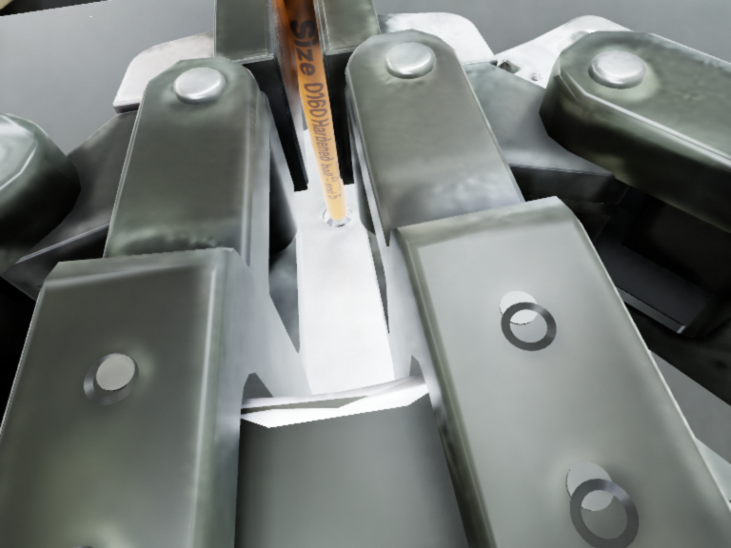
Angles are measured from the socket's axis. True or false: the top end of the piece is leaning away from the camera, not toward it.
False
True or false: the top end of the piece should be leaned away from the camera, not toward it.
True
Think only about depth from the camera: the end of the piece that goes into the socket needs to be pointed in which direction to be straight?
Toward the camera
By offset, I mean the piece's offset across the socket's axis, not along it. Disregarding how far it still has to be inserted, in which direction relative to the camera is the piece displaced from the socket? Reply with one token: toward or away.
toward
